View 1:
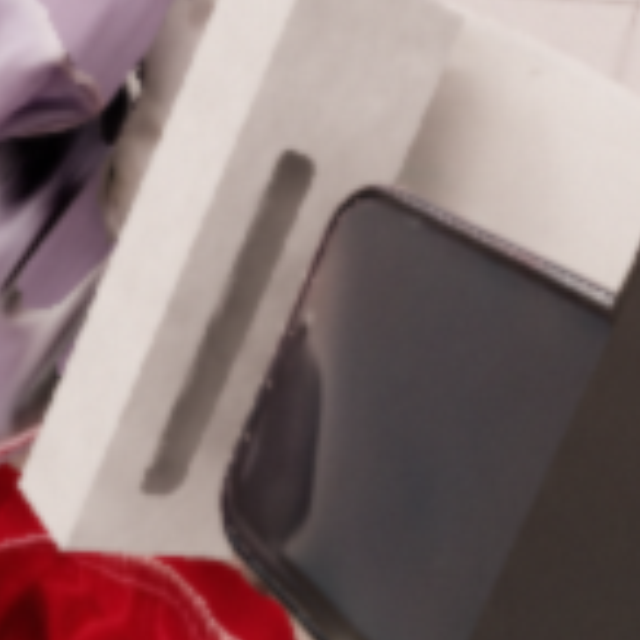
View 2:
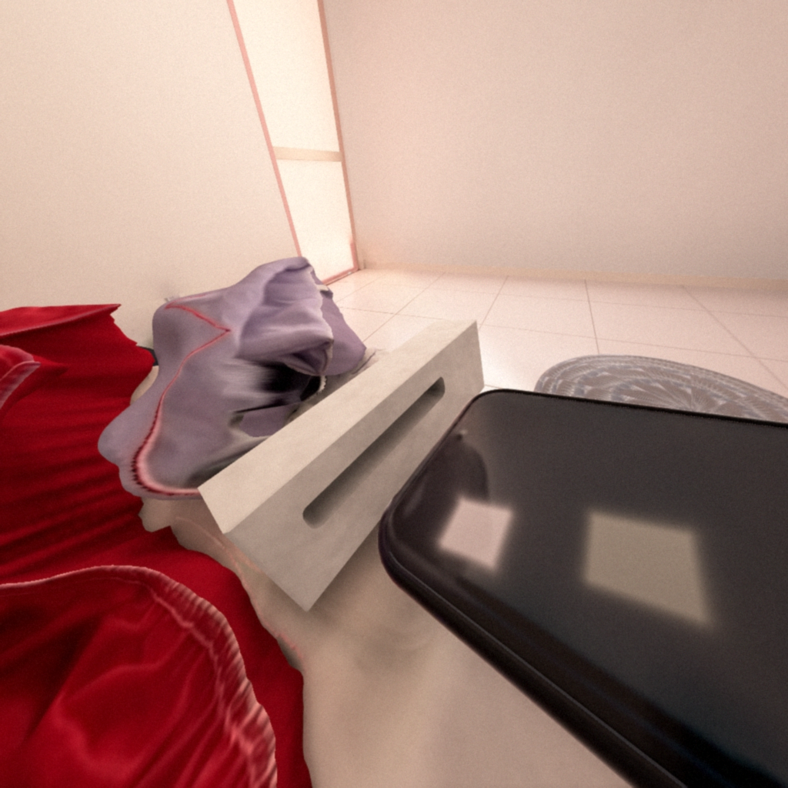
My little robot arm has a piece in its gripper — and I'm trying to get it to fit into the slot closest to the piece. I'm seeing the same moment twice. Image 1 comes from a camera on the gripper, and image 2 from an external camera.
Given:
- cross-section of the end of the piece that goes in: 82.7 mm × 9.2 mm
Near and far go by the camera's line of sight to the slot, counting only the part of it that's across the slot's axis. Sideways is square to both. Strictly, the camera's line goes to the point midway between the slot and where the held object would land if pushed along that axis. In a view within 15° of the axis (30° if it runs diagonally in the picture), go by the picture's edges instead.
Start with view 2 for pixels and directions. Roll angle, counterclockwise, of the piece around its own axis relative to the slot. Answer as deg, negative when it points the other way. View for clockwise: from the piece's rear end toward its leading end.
1
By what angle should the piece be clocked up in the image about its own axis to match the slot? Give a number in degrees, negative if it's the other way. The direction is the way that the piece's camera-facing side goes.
1
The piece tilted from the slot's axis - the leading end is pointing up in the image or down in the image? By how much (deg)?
0°
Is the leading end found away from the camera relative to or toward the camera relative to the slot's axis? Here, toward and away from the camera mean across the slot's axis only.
Away
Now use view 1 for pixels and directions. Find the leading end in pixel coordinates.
[286, 347]
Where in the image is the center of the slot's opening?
[228, 327]
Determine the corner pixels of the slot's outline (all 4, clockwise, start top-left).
[283, 145], [320, 160], [176, 498], [136, 494]
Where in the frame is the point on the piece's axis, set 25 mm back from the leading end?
[352, 398]
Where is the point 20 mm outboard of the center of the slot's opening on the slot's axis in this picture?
[273, 364]
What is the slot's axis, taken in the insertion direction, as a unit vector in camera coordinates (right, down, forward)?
[-0.60, -0.34, 0.72]
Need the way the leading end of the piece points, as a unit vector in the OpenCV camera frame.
[-0.61, -0.33, 0.71]
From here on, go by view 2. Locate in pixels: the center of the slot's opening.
[392, 437]
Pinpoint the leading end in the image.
[434, 450]
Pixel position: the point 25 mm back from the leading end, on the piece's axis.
[503, 474]
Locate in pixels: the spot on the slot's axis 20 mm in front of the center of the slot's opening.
[434, 451]
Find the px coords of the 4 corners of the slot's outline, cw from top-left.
[299, 514], [442, 374], [446, 392], [314, 534]
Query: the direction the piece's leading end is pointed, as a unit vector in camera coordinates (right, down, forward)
[-0.74, -0.14, 0.65]
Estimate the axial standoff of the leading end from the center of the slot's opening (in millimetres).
17
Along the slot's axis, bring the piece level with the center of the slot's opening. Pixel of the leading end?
[399, 438]
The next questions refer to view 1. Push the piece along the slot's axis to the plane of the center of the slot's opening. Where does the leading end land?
[247, 316]
